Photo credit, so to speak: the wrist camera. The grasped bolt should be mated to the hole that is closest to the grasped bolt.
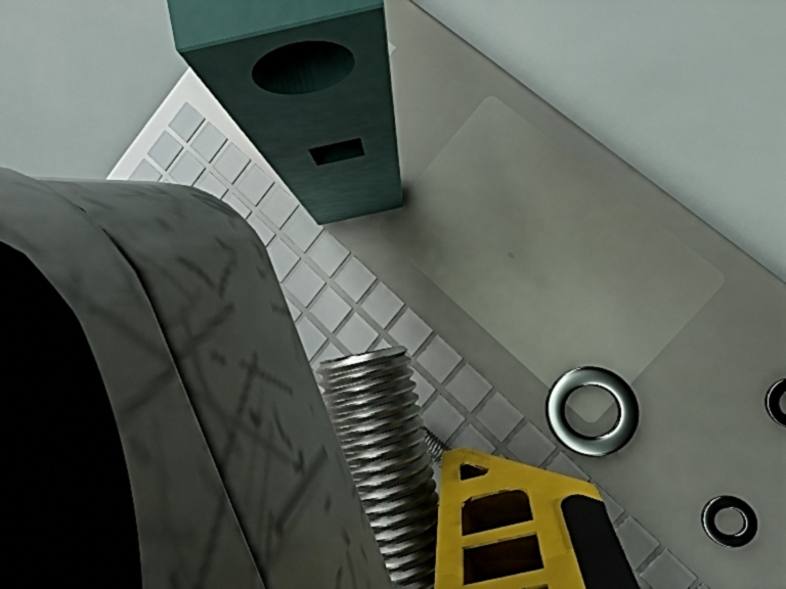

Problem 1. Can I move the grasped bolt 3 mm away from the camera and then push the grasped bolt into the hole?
Yes. It's already straight, so go ahead.
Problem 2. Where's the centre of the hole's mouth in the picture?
(304, 69)
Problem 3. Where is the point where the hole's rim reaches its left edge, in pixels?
(252, 78)
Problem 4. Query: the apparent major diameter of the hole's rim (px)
104
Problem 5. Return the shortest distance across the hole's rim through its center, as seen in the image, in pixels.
52
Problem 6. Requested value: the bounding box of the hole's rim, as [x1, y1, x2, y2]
[251, 40, 354, 94]
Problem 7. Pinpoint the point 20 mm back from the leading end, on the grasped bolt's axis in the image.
(380, 452)
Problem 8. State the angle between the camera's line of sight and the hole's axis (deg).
62
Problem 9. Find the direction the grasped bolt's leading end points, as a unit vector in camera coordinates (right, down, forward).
[-0.19, -0.98, 0.08]
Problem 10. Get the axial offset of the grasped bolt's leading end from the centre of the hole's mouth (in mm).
62
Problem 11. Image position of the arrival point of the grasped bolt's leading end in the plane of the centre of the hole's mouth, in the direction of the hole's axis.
(301, 63)
